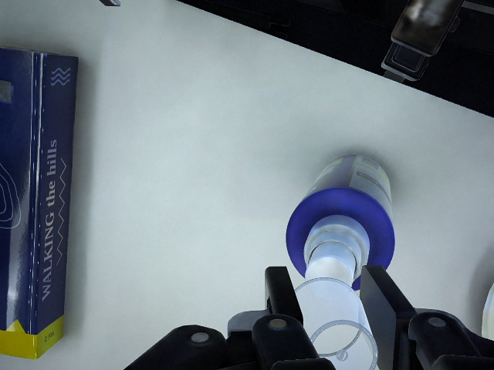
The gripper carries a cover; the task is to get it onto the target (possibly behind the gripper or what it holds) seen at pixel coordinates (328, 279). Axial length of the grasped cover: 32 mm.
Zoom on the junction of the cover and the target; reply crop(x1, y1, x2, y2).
crop(210, 170, 410, 370)
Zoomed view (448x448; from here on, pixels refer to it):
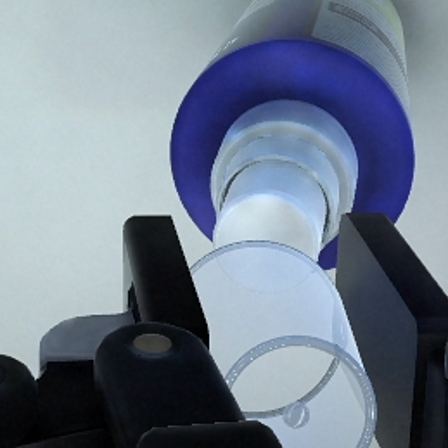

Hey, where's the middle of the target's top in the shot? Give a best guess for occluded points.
[265, 245]

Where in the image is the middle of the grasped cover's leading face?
[254, 328]

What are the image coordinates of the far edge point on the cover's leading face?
[234, 415]

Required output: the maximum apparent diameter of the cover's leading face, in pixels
182

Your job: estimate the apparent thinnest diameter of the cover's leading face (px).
177

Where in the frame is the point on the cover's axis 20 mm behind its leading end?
[279, 379]

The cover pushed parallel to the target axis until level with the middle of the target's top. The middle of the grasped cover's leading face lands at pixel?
[272, 258]

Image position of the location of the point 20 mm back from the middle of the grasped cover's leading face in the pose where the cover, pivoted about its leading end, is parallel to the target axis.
[238, 394]

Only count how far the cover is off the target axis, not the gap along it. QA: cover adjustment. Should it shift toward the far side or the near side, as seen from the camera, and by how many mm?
Near side, 1.7 mm

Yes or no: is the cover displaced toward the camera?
No

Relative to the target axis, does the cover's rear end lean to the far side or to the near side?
near side

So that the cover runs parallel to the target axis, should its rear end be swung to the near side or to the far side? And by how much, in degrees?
10 degrees to the far side
